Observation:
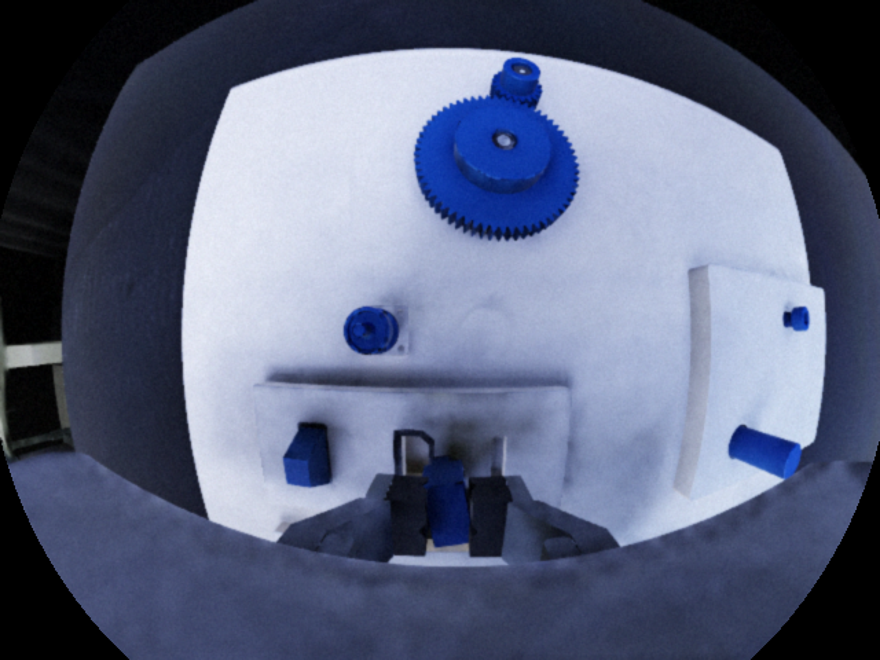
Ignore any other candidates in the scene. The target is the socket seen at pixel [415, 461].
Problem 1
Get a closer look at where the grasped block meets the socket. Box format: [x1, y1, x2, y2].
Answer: [390, 400, 550, 560]
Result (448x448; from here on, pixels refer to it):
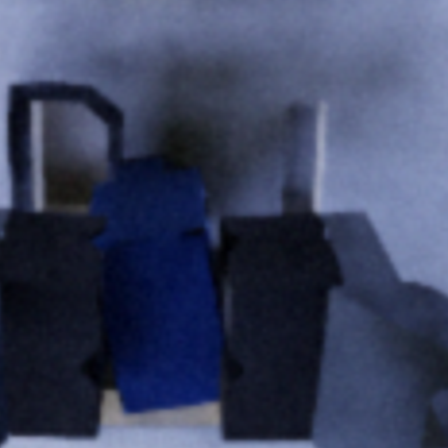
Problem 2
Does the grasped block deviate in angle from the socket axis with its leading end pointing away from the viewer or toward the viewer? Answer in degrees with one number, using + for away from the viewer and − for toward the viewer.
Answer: 1.3
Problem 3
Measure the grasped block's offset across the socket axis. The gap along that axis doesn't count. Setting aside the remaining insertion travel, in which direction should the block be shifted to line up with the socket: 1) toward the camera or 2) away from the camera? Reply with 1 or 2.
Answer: 1
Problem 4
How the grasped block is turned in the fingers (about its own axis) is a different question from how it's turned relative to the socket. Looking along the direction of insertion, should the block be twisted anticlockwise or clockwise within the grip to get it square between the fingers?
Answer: clockwise
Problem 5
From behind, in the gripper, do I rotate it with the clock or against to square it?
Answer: with
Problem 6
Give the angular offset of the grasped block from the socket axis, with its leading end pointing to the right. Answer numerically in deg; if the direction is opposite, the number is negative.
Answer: 0.6
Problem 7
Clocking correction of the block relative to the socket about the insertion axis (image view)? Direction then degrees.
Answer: CW 10.5 deg
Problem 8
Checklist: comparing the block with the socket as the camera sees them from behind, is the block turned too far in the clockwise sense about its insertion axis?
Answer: No
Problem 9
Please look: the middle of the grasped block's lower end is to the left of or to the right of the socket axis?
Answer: right
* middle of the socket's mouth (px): [69, 172]
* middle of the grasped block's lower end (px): [163, 218]
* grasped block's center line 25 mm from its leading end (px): [163, 324]
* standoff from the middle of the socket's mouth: 2 mm
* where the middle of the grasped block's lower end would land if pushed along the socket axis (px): [163, 211]
